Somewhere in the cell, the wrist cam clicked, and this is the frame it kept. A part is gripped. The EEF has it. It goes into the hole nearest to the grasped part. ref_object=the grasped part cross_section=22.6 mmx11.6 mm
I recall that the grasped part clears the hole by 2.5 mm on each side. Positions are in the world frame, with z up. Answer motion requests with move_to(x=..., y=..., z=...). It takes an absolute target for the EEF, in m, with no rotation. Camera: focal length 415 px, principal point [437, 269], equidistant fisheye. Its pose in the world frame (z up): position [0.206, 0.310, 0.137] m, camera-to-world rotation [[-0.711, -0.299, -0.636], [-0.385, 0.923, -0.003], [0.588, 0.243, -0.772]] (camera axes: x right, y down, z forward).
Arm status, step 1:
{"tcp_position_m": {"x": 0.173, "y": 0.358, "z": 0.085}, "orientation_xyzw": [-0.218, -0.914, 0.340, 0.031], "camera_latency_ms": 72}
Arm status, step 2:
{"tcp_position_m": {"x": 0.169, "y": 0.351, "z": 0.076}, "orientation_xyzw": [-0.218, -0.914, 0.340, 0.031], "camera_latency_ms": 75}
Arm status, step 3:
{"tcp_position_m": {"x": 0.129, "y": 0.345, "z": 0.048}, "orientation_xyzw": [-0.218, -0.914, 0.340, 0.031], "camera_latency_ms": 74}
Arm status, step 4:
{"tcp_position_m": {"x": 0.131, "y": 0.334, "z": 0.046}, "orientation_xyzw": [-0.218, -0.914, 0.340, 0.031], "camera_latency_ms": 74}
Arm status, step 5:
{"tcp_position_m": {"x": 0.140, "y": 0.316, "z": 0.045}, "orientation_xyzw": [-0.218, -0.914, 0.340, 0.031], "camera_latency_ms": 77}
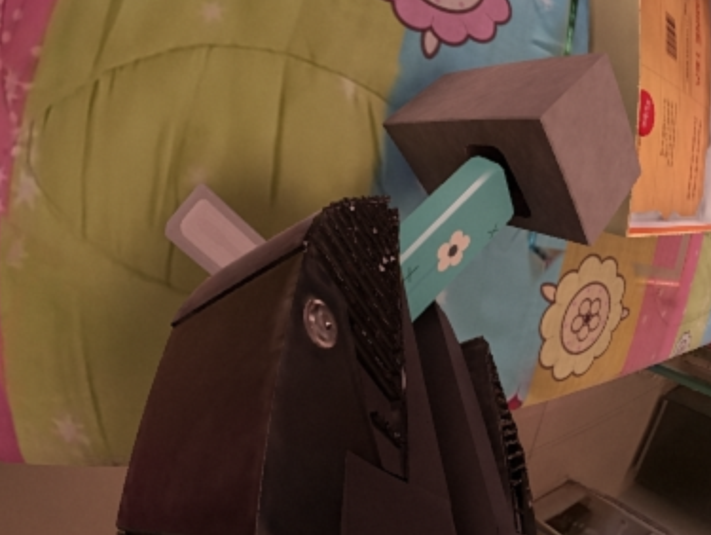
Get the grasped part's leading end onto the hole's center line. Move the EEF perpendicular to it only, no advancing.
move_to(x=0.140, y=0.316, z=0.045)
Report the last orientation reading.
[-0.218, -0.914, 0.340, 0.031]
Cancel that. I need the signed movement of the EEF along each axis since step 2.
{"x": -0.029, "y": -0.035, "z": -0.031}
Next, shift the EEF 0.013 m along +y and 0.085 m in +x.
move_to(x=0.225, y=0.329, z=0.045)
